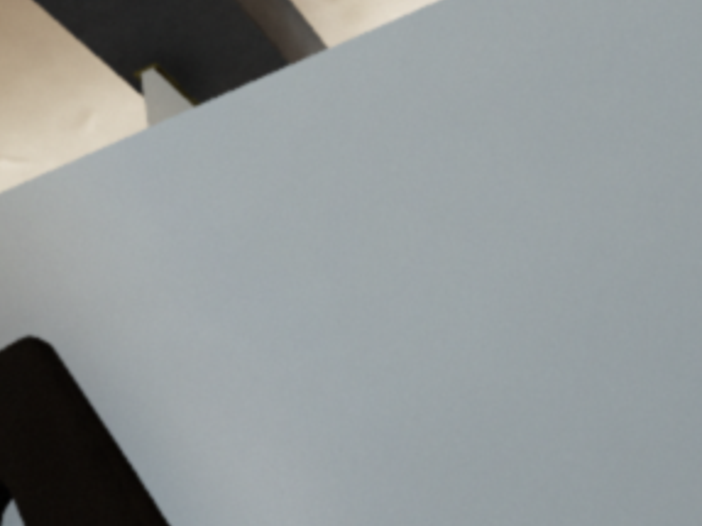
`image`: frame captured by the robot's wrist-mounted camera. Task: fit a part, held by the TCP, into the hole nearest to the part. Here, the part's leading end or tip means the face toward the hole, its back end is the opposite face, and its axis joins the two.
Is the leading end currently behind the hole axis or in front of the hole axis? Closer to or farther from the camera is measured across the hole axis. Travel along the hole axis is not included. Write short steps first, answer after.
Leading end at x=179, y=100, hole at x=181, y=102
Gap along the axis ≈ 2.3 mm
Pushed straight in, it lands at x=177, y=90
Its miss has a component of 12.9 px toward the viewer
Scale that way ≈ 2.96 px/mm
Offset = 12.9 / 2.96 = 4.4 mm
So: in front
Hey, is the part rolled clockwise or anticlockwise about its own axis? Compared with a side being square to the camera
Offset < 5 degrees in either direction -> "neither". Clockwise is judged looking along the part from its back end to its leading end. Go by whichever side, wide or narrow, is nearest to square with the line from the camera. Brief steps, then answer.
Across its leading end, its midline runs from x=173, y=102 to x=184, y=97
Square to the camera, that would run from x=172, y=101 to x=185, y=99
So it's rolled about 25° anticlockwise
So: anticlockwise
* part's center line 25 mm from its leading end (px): x=198, y=212
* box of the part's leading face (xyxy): [140, 67, 214, 129]
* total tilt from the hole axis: 1 degree
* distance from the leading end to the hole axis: 4.4 mm
